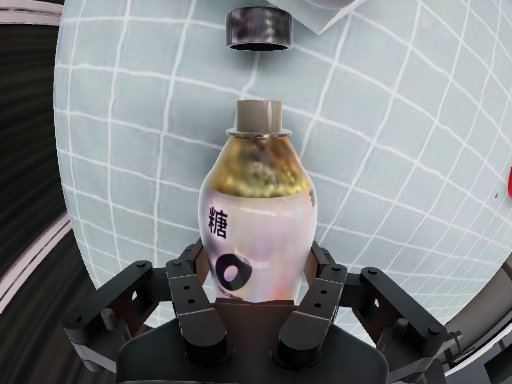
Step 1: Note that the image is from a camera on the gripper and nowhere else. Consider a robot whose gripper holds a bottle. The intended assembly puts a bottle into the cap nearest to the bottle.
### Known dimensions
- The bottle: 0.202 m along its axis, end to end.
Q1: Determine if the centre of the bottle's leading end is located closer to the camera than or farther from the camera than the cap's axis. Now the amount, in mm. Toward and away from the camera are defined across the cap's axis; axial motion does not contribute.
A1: Hard to tell from this view: somewhere between 6.0 mm closer and 9.0 mm farther. A closer look or another angle would help.

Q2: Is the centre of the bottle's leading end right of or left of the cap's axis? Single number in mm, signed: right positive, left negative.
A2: 0.4

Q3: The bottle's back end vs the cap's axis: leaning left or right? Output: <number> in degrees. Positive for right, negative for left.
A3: 0

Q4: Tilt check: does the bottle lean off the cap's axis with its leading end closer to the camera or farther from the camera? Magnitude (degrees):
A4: farther, 6 degrees

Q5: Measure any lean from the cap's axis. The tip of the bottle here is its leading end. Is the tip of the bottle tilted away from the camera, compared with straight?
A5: Yes

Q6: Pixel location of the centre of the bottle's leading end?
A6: (259, 100)

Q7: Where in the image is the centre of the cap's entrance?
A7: (258, 47)

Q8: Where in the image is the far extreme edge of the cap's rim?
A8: (258, 50)

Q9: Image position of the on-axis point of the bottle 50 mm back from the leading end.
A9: (258, 196)

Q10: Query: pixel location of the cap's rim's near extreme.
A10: (258, 42)

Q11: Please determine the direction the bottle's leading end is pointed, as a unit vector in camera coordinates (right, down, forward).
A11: [0.00, -0.92, -0.39]

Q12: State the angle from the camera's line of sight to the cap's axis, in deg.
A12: 82 degrees

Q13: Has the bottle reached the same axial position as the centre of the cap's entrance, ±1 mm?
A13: no

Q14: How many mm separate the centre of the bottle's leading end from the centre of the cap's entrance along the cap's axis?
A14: 26.6 mm

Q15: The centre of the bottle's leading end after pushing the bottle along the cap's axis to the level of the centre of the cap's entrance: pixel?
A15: (259, 46)
